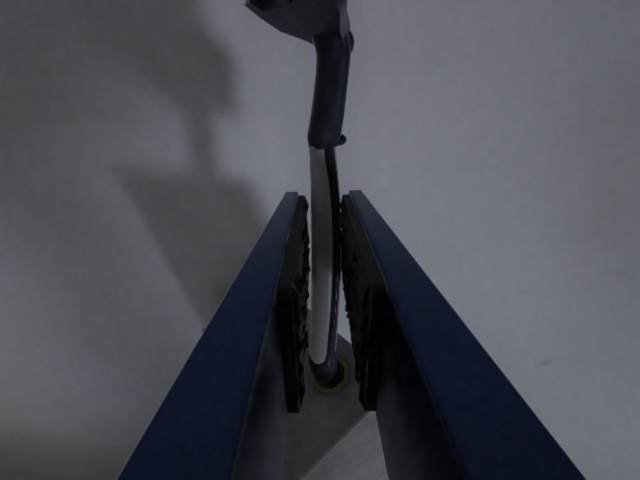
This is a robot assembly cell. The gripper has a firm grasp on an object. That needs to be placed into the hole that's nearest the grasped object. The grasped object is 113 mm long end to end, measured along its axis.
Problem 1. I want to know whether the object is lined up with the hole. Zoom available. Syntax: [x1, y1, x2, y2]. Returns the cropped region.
[220, 290, 360, 430]
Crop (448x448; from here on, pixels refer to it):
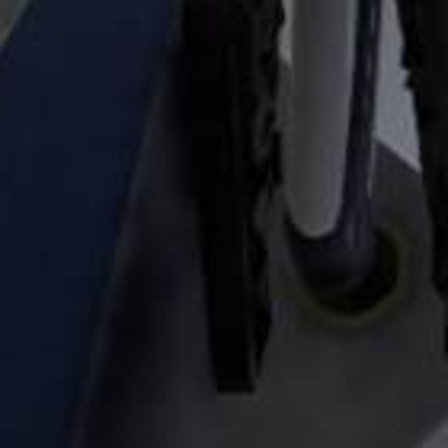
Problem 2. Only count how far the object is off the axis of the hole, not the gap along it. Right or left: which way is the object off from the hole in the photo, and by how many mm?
Left, 2.3 mm
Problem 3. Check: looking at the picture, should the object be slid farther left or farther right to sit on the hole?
Farther right
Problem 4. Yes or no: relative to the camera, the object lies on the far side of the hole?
No
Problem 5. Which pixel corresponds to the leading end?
(328, 267)
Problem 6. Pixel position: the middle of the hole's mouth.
(349, 266)
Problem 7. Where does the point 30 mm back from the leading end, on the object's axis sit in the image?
(330, 54)
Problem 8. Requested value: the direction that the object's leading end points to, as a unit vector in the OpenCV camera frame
[0.00, 0.91, 0.41]
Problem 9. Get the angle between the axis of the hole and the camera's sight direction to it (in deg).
39°
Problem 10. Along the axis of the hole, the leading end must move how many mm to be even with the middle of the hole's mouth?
3.7 mm
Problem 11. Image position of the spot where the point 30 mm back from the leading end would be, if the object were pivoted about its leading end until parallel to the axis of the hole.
(254, 75)
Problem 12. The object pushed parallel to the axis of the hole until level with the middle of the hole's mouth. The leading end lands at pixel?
(336, 287)
